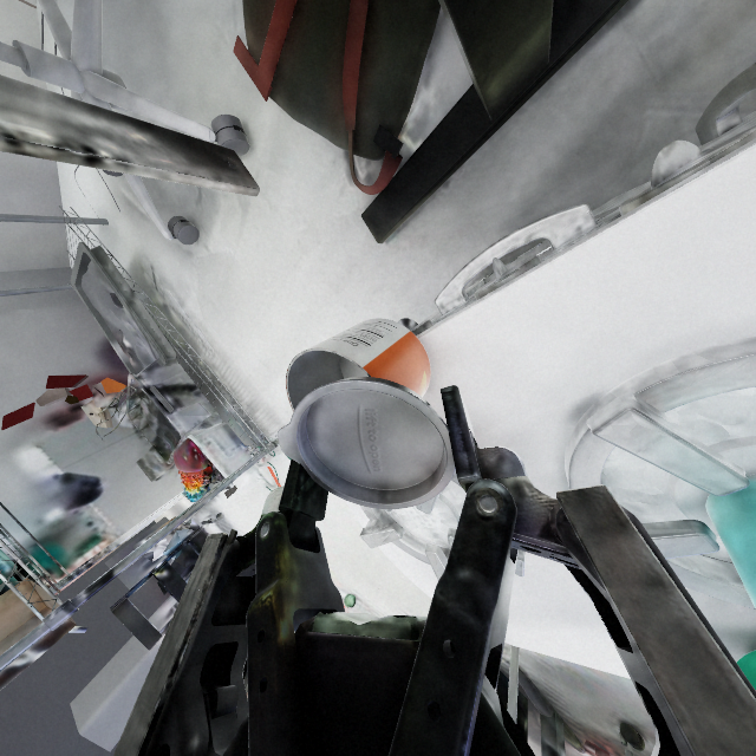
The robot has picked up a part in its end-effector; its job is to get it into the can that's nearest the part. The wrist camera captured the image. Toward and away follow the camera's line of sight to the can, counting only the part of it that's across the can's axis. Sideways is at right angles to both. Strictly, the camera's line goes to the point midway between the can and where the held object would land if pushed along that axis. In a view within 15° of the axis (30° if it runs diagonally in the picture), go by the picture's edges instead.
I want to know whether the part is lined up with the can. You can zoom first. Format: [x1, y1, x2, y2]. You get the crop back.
[180, 200, 580, 600]
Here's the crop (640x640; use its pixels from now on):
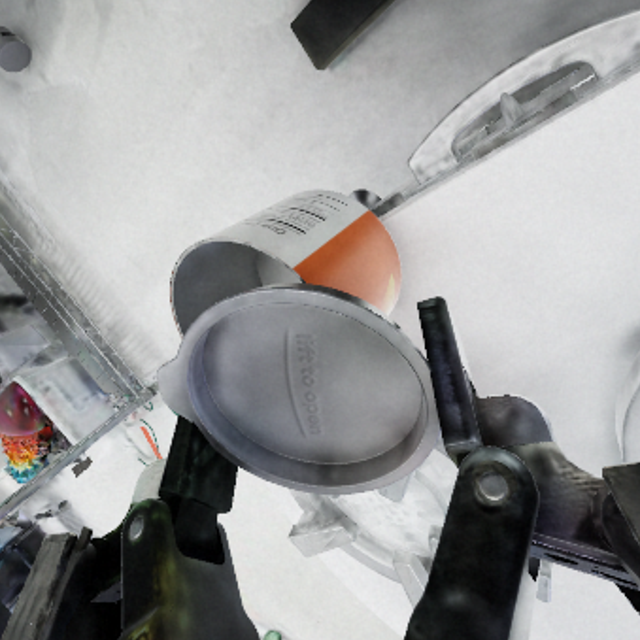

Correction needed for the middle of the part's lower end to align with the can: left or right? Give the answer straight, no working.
Left

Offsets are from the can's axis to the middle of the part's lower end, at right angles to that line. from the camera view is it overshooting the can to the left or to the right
to the right

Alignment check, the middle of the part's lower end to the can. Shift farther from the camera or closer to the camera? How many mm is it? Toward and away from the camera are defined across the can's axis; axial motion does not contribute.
16.7 mm farther

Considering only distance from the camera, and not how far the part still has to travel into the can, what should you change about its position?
Move it farther from the camera

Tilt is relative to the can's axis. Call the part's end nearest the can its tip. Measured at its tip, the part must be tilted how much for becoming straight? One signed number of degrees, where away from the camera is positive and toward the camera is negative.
-9.7°

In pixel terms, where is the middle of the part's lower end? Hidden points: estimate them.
[308, 384]

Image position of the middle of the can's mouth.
[248, 334]

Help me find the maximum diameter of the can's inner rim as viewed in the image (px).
201

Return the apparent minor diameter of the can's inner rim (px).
129

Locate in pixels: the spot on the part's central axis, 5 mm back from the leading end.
[304, 398]

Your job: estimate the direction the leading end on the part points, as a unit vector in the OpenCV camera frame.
[0.19, -0.48, 0.86]

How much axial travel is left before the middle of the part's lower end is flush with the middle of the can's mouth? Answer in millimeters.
11.8 mm

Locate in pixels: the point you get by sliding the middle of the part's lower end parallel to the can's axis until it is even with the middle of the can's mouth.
[328, 358]
